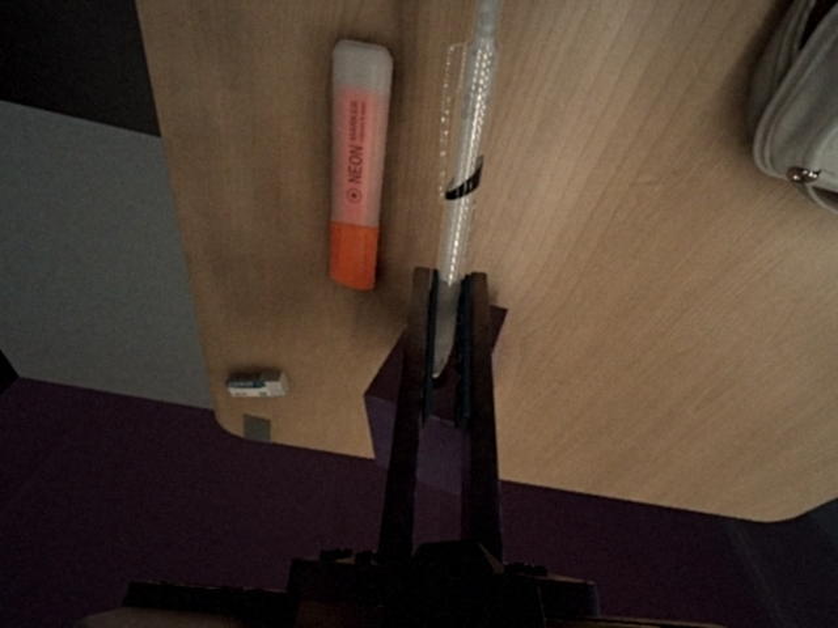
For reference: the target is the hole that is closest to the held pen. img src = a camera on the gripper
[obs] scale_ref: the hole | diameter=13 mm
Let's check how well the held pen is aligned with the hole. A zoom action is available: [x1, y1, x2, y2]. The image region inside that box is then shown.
[370, 270, 510, 410]
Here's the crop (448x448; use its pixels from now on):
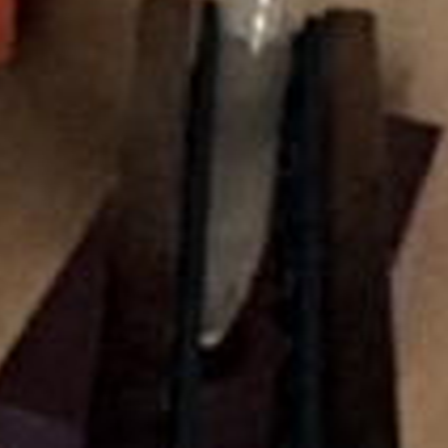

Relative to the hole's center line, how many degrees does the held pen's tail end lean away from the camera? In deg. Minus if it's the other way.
-3

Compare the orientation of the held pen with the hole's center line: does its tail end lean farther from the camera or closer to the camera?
Closer

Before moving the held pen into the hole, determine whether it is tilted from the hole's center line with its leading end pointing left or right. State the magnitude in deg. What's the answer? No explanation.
5° left

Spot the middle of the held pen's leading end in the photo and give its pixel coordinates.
(207, 335)

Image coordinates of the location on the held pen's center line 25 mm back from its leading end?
(223, 222)

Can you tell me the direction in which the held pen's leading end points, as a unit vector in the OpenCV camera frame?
[-0.06, 0.72, 0.69]

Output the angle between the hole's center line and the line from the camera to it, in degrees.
40

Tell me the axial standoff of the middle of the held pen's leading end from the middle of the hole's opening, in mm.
1.9

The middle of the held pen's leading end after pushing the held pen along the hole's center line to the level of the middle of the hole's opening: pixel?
(207, 343)

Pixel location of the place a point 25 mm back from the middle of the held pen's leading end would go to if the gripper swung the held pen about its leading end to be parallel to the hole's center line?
(208, 214)

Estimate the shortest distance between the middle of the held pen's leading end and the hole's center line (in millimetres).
0.5
